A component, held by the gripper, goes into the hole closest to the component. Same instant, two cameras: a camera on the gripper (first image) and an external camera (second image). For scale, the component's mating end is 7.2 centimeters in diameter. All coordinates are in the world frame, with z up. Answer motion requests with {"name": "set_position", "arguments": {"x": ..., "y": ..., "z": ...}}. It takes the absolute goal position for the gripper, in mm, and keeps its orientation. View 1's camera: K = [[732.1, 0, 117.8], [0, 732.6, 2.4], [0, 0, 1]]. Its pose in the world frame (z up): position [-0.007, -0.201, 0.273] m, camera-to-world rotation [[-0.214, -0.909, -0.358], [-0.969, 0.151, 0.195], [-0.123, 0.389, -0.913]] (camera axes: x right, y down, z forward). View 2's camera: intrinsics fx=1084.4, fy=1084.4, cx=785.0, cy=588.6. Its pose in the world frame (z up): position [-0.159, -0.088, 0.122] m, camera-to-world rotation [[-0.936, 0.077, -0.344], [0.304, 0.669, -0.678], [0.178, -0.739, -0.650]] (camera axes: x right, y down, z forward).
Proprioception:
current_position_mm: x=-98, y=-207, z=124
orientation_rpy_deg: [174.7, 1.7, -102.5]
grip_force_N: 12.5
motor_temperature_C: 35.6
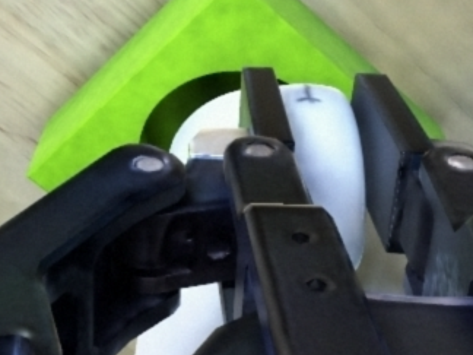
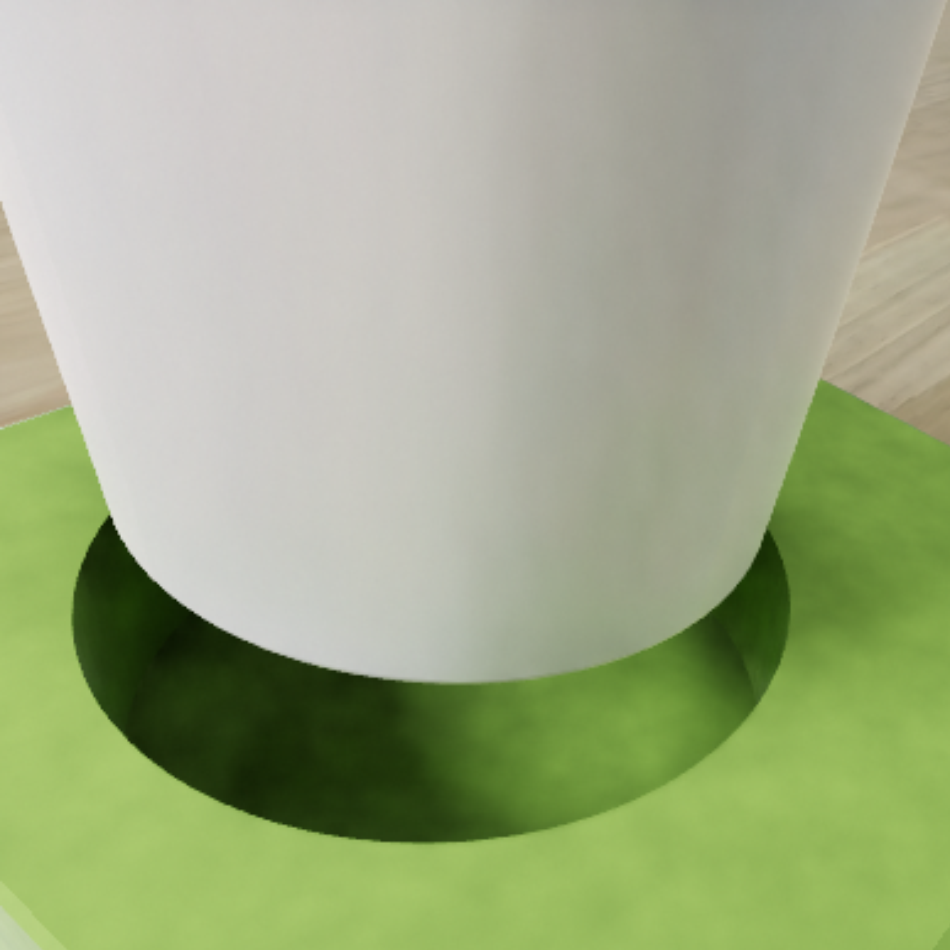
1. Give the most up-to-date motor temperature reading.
35.6 C
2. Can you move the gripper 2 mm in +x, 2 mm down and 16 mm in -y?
{"name": "set_position", "arguments": {"x": -96, "y": -223, "z": 122}}
